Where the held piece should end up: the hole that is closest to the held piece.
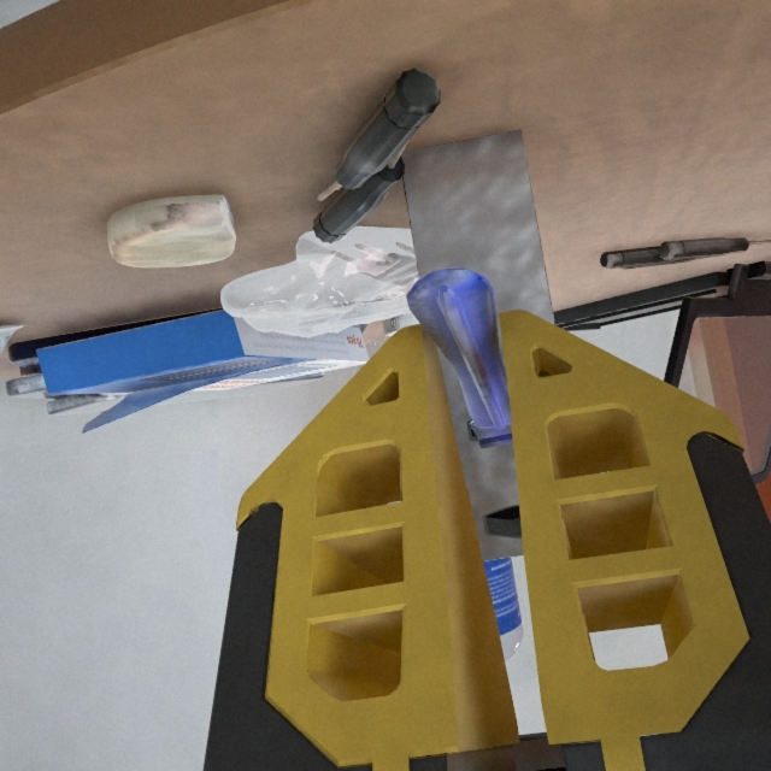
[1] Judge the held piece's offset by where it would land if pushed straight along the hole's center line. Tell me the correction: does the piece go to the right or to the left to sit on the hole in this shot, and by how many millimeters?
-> To the left, 0.7 millimeters

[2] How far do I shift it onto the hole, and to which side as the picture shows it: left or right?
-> 0.7 mm to the left

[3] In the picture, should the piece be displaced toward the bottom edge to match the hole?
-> No

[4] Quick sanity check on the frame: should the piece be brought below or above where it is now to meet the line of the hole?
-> Above

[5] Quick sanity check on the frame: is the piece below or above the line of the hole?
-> Below

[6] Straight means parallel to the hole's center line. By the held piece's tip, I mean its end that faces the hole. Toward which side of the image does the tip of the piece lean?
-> Right

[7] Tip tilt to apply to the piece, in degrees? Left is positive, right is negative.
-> +8°

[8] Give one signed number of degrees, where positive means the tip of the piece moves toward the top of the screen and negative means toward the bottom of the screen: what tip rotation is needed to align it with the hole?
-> 15

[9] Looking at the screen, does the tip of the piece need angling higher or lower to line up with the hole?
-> Higher
